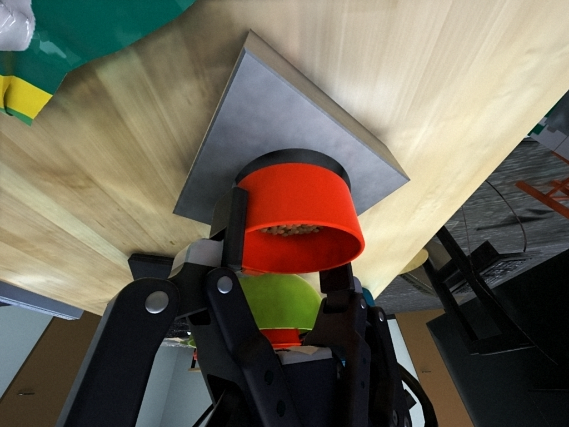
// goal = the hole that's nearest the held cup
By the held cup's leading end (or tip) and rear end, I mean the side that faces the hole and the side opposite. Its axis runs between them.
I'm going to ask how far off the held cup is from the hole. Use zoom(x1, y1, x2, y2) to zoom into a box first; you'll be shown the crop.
zoom(160, 60, 400, 300)
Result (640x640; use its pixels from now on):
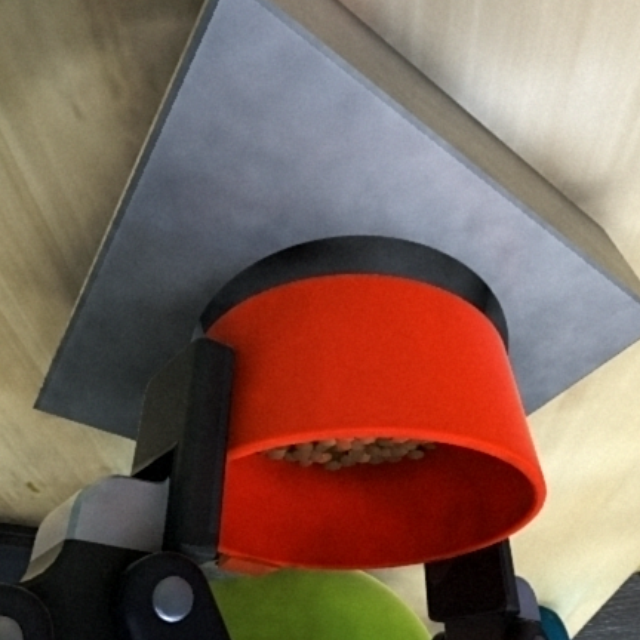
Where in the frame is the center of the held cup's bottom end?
(348, 384)
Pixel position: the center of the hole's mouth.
(349, 375)
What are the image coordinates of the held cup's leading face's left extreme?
(199, 394)
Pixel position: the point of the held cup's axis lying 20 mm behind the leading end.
(352, 461)
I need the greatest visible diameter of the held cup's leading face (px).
313
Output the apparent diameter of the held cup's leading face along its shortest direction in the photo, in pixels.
181
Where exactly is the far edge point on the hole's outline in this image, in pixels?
(359, 463)
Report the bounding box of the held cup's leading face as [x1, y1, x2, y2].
[192, 271, 505, 454]
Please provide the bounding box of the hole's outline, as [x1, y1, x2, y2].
[190, 235, 508, 464]
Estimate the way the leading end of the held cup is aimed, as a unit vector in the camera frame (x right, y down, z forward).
[-0.02, -0.85, 0.53]
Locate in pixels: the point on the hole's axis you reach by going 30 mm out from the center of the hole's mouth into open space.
(360, 474)
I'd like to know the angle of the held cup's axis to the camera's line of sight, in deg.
55.6
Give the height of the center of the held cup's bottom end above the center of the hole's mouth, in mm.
7.6
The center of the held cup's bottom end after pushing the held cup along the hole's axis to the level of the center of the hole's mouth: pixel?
(346, 362)
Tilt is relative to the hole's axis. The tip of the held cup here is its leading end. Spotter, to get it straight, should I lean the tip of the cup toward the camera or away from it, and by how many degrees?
Away from the camera, 8.4°
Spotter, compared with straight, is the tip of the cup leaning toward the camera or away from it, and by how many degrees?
Toward the camera, 8.4°
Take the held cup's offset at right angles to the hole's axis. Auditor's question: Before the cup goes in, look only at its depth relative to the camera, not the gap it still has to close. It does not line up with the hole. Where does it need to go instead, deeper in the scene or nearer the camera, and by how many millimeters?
Deeper in the scene, 4.6 mm
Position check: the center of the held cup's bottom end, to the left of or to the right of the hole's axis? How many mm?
0.6 mm left
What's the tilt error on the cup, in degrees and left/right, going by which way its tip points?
2.7° right
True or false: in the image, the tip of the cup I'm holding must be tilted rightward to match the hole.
False
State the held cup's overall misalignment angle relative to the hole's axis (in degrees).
8.8
